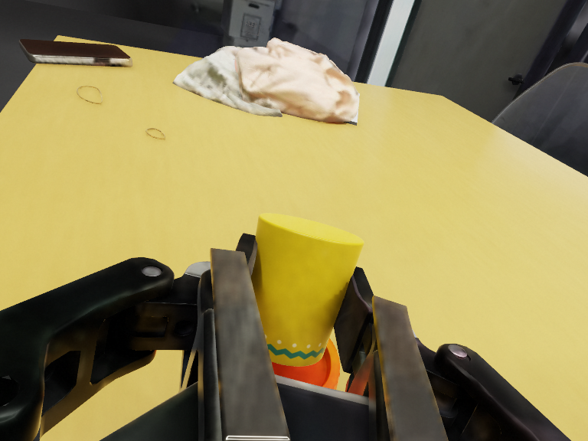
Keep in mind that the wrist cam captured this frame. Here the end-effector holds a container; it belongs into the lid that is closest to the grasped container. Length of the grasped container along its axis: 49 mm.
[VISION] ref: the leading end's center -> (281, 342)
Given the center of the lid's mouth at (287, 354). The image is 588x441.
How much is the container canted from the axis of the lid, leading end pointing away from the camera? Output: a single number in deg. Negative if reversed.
-25
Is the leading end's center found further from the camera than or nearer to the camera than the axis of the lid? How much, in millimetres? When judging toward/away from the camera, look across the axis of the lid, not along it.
nearer, 6.3 mm
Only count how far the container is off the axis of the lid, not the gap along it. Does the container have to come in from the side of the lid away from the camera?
No
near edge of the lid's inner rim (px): (275, 394)
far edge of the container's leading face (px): (288, 326)
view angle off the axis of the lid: 38°
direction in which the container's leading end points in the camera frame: [-0.24, 0.96, 0.13]
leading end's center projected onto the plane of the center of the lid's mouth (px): (275, 363)
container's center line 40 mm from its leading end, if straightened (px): (305, 270)
